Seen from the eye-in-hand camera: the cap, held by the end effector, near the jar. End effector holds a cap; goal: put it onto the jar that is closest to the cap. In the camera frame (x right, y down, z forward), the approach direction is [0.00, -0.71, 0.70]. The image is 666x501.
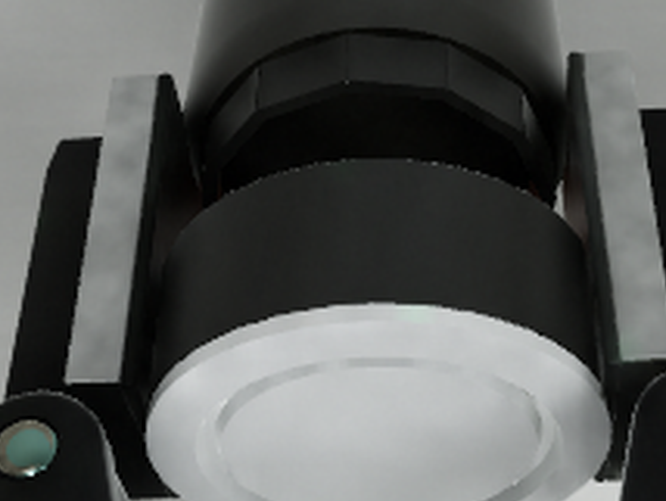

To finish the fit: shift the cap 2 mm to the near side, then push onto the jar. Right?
Not yet. Tilt the cap's back end 7° to the near side, pivoting on its leading end. Then make that move, and guide it straight on.
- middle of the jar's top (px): [377, 217]
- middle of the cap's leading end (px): [377, 296]
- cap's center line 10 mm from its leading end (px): [378, 386]
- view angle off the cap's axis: 55°
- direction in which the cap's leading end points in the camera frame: [-0.02, -0.79, 0.62]
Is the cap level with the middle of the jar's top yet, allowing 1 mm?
no
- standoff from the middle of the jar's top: 9 mm
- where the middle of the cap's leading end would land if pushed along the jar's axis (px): [378, 230]
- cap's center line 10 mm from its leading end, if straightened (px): [377, 379]
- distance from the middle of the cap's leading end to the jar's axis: 2 mm
